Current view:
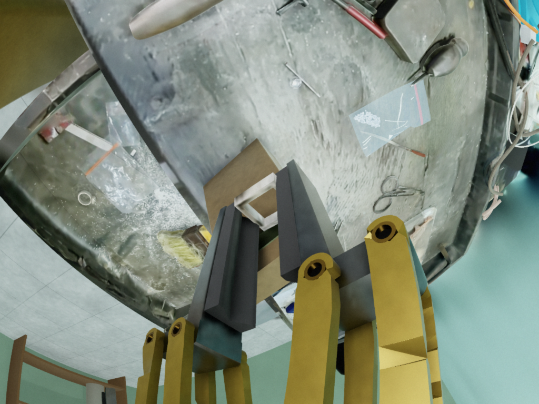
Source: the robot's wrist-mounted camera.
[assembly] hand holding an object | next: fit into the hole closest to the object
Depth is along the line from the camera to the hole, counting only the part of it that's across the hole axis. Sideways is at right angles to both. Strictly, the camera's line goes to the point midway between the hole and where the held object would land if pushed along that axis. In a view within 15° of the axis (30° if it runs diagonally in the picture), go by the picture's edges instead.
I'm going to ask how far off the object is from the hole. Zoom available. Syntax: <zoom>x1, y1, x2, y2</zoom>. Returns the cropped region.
<zoom>220, 140, 360, 280</zoom>
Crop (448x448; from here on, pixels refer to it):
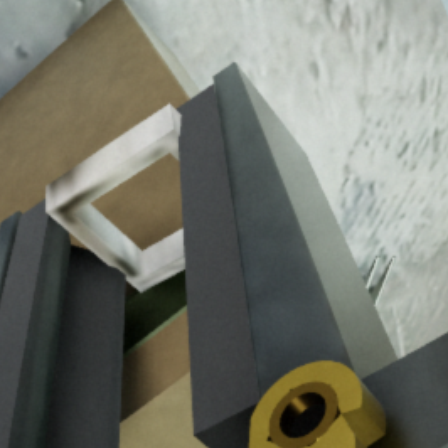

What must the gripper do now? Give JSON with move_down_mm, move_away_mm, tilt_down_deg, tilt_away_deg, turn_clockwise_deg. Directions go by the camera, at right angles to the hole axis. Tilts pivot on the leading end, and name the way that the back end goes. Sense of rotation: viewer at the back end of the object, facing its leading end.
{"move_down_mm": 13.6, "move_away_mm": 0.7, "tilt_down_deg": -1, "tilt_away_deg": -1, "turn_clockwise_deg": -15}

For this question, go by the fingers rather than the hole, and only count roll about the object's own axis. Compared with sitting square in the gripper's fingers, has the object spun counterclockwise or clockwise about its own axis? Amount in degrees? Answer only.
5° clockwise

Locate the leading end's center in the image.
(201, 246)

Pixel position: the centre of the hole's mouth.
(153, 305)

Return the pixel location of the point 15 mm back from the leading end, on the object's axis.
(150, 204)

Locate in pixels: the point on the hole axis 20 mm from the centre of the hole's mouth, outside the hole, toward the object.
(81, 252)

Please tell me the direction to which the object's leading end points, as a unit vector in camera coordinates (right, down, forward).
[0.60, 0.51, 0.62]

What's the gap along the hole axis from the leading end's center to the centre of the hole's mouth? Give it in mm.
0.5 mm

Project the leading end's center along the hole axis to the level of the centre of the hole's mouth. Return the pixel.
(202, 247)

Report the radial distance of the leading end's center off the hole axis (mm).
13.6
